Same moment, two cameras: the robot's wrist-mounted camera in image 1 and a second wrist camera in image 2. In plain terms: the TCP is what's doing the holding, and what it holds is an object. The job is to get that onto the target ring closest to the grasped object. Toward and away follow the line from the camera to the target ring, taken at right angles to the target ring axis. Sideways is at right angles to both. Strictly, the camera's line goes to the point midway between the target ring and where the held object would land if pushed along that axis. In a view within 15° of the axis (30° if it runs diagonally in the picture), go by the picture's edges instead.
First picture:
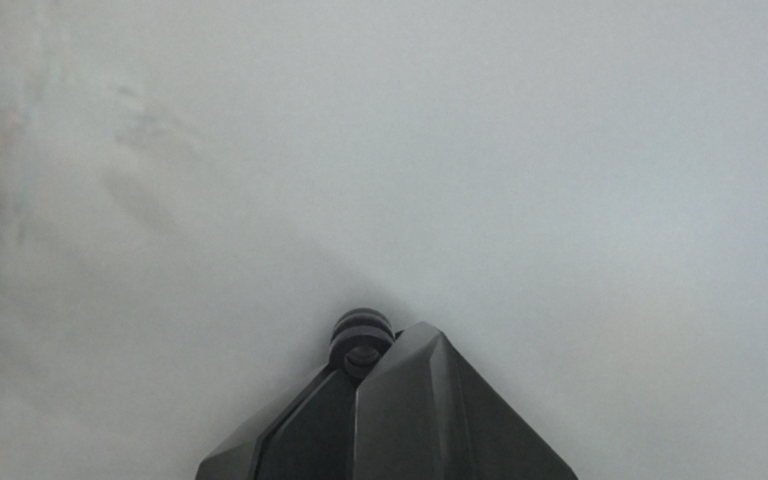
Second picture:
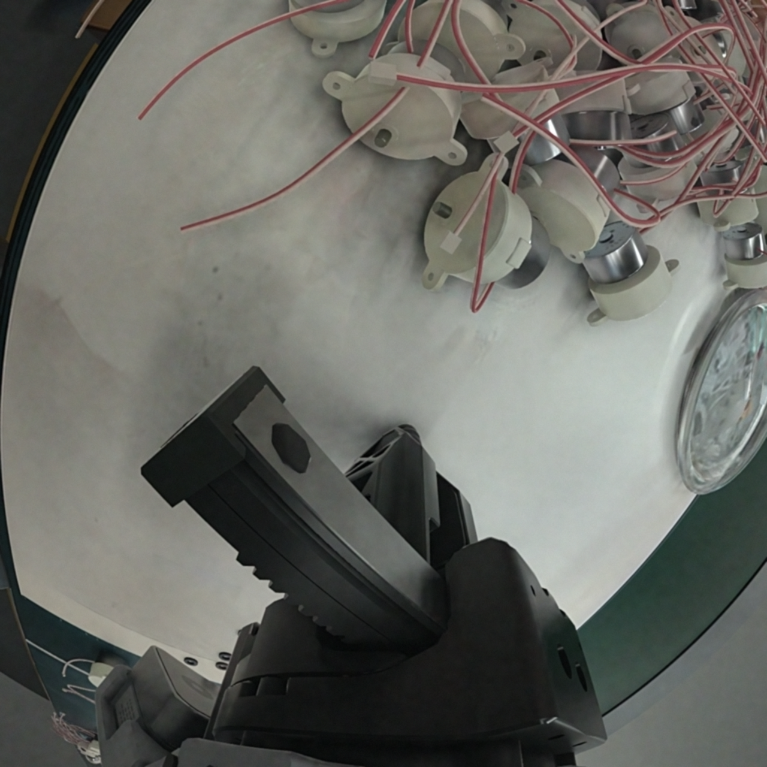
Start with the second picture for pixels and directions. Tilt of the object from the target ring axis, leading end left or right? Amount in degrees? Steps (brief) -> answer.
Leading end at (408, 444)
10 mm back along its center line: (407, 461)
If it were straight, that would be at (414, 459)
The difference has a component of 7.4 px left
At about 3.08 px/mm, that's 7.4 / 3.08 = 2.4 mm
Its back end leans asin(2.4 / 10) = 14° that way, so its leading end points right
=> 14° right
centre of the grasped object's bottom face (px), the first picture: (363, 352)
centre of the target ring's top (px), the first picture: (362, 348)
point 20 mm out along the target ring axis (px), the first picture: (357, 413)
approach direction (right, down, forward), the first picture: [0.00, -0.20, 0.98]
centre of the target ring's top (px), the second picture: (407, 441)
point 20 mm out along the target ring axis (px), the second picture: (420, 472)
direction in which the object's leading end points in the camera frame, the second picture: [0.08, -0.41, 0.91]
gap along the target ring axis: 1.7 mm
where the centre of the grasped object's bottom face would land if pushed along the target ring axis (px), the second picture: (407, 441)
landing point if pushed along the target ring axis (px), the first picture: (363, 348)

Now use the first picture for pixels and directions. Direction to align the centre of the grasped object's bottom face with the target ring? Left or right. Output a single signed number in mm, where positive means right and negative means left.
-0.1
